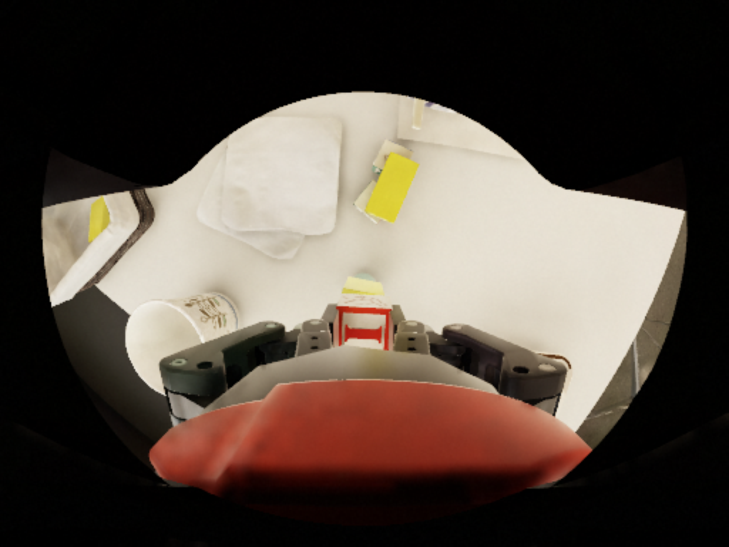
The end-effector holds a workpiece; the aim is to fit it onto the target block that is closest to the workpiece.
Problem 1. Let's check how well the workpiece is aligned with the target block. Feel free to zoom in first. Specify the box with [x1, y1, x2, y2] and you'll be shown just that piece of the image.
[290, 250, 440, 400]
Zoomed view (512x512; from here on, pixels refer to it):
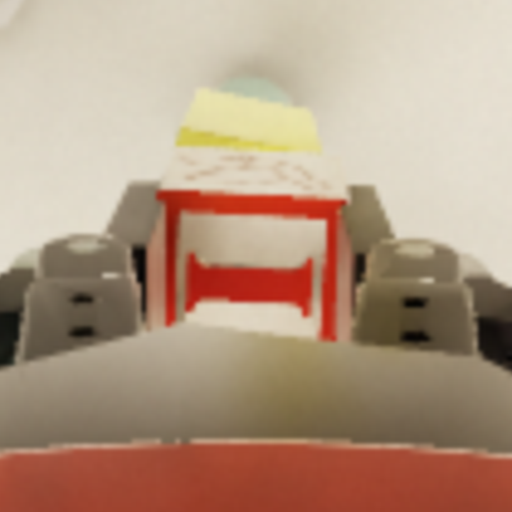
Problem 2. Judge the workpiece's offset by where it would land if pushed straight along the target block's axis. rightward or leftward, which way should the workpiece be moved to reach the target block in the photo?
leftward
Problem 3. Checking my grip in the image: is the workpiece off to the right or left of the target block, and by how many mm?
Right, 3 mm
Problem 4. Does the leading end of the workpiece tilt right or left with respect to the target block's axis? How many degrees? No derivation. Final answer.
right, 1°
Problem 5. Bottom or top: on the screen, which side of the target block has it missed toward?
top
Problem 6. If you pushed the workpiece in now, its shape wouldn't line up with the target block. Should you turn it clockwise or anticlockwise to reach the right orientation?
Turn it clockwise.
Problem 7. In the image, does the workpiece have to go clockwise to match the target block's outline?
Yes.
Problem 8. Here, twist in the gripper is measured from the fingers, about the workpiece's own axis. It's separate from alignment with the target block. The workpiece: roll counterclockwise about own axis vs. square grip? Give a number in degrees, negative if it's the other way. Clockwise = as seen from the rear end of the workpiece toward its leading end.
-2
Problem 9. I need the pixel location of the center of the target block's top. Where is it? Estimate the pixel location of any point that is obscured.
[237, 212]
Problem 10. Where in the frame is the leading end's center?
[253, 229]
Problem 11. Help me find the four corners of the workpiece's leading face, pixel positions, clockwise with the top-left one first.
[174, 145], [341, 154], [330, 310], [169, 301]
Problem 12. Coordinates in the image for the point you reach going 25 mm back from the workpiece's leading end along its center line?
[250, 275]
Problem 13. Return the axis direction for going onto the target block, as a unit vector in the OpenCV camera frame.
[0.00, -0.13, 0.99]
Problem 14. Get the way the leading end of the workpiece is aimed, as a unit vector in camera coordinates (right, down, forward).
[0.03, -0.16, 0.99]
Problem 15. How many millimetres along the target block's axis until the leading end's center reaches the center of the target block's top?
Can't tell exactly when looking along the axis: about 9 to 32 mm. A look from the side would settle it.
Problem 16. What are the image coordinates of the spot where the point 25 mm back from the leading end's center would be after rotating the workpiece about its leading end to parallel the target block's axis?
[253, 270]
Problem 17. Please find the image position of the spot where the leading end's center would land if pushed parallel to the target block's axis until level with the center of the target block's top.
[254, 204]
